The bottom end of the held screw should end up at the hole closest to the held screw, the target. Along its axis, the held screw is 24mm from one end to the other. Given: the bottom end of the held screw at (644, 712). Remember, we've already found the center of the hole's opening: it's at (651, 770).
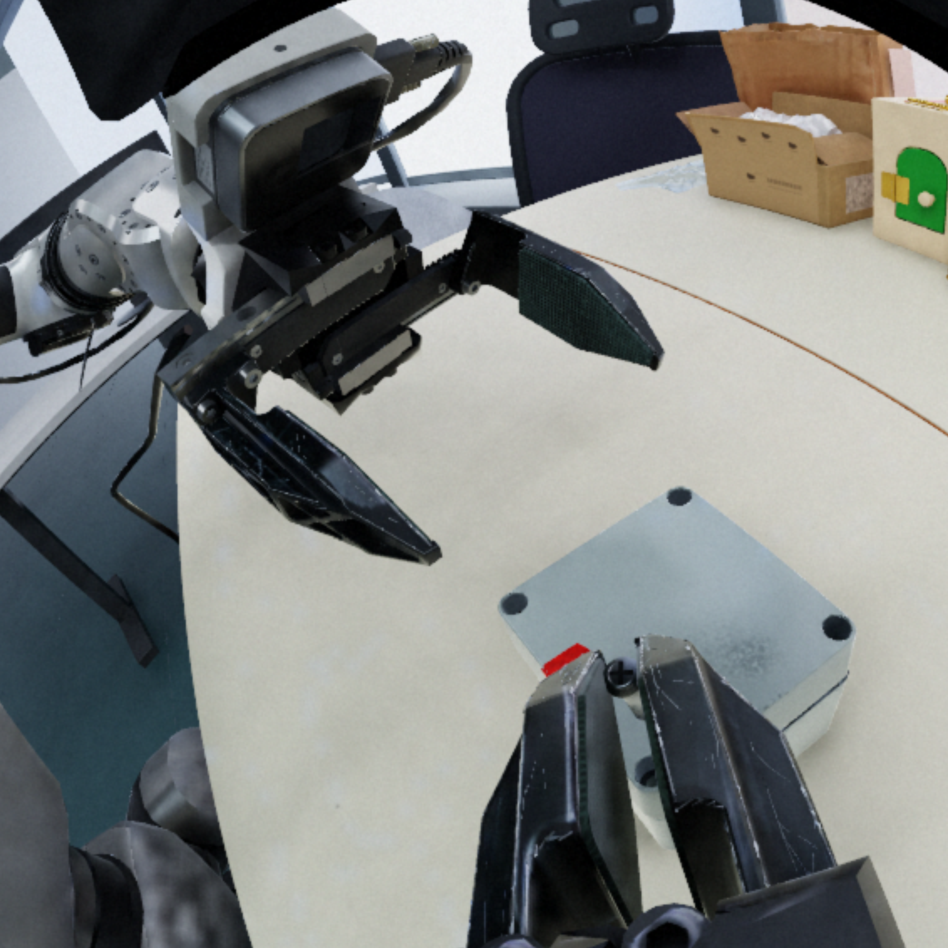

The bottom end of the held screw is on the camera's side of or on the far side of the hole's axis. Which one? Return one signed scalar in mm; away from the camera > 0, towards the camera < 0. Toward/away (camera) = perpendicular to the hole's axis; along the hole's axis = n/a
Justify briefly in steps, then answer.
Lower end at (644, 712), hole at (651, 770)
Gap along the axis ≈ 25.7 mm
Pushed straight in, it lands at (657, 759)
Its miss has a component of 8.8 px away from the camera
Scale that way ≈ 3.82 px/mm
Offset = 8.8 / 3.82 = 2.3 mm
=> +2.3
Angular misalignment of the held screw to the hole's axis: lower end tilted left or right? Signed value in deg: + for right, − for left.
+5
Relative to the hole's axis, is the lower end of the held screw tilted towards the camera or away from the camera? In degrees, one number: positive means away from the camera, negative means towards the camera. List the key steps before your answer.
Lower end at (644, 712)
20 mm back along its center line: (625, 680)
If it were straight, that would be at (631, 661)
The difference has a component of 15.8 px towards the camera
At about 4.85 px/mm, that's 15.8 / 4.85 = 3.3 mm
Its top leans asin(3.3 / 20) = 9° that way, so its lower end points away from the camera
=> +9
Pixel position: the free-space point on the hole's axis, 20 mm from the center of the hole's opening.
(641, 736)
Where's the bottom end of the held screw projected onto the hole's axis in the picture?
(637, 724)
